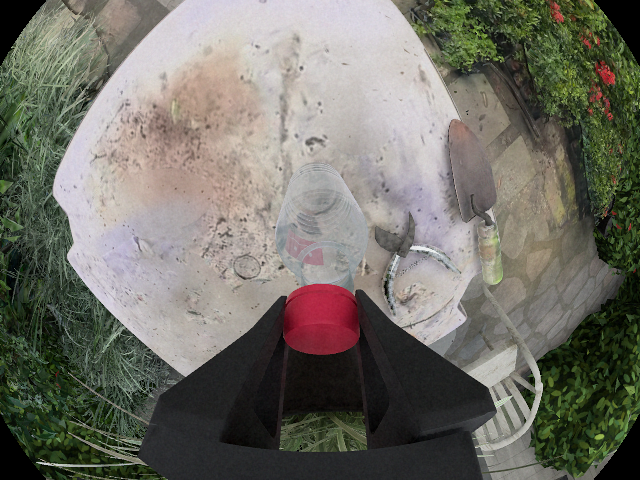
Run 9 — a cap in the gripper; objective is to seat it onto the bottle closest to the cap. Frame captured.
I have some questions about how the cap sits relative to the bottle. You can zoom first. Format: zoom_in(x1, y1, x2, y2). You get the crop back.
zoom_in(250, 240, 360, 350)
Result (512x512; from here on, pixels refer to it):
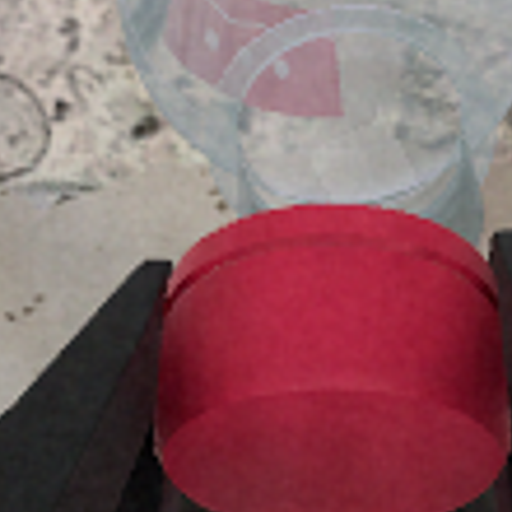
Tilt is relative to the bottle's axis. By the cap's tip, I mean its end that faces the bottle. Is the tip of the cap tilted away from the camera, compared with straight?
No
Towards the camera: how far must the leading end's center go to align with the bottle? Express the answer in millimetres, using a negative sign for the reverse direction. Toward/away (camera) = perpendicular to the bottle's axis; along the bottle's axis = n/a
2.4
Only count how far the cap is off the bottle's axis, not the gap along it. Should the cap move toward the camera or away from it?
toward
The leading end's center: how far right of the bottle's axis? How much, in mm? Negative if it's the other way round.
-3.5
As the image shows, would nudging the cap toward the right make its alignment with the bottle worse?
No
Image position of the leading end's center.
(332, 305)
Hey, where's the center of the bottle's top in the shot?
(361, 226)
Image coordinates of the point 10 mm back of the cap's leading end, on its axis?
(332, 395)
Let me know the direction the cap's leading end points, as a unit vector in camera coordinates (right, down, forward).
[0.01, -0.66, 0.75]
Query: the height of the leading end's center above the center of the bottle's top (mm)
8.9
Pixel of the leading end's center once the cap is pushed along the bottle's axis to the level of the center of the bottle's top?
(328, 248)
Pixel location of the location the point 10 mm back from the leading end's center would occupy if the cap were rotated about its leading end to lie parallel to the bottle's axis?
(338, 377)
